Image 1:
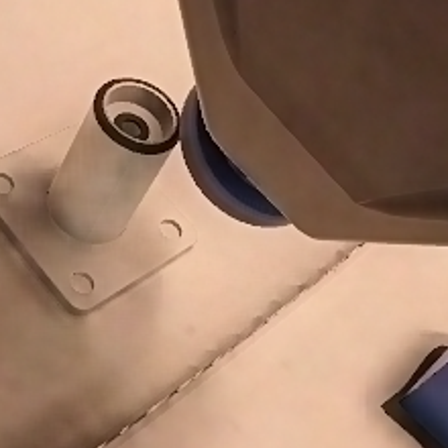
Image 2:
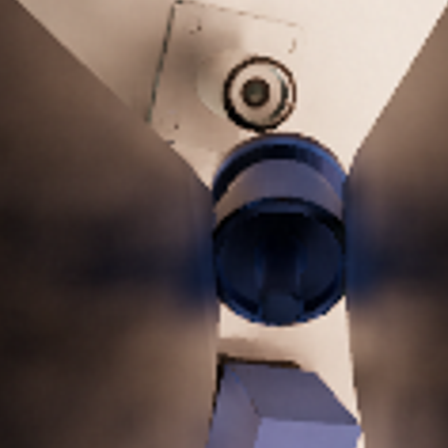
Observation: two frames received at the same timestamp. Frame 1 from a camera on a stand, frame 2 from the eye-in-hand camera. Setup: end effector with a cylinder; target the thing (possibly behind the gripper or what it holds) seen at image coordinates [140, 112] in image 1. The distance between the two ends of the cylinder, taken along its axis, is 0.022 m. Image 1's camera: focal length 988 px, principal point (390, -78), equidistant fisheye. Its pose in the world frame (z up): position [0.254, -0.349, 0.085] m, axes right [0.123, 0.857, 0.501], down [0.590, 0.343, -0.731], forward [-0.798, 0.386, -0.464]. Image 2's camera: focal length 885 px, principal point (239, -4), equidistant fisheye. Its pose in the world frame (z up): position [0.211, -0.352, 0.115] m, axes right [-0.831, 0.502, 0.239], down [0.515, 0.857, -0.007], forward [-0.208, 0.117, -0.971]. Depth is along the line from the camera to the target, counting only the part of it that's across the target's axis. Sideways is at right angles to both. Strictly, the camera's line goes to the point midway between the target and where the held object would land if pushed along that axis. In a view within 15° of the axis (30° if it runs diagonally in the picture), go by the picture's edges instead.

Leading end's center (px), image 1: (258, 144)
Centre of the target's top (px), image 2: (261, 94)
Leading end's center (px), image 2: (279, 194)
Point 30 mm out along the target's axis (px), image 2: (365, 134)
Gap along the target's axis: 5.2 mm
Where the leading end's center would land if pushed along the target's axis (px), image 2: (266, 184)
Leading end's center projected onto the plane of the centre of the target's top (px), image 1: (232, 179)
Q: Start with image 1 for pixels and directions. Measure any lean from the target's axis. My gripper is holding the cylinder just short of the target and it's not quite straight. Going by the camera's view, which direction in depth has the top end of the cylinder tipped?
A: Toward the camera
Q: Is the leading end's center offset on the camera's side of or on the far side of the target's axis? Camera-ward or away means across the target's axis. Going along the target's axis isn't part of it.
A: Camera's side
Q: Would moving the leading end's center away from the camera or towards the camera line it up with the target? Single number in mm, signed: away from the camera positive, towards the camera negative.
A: 0.9
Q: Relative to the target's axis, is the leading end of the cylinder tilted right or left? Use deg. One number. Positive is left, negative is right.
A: 10
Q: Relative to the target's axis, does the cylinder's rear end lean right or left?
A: Right
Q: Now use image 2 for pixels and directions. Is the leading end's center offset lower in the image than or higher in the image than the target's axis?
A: Lower
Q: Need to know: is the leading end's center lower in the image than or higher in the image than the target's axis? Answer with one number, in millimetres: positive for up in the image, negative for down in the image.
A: -8.3
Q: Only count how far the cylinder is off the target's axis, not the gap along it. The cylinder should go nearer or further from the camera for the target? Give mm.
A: Nearer, 5.6 mm.
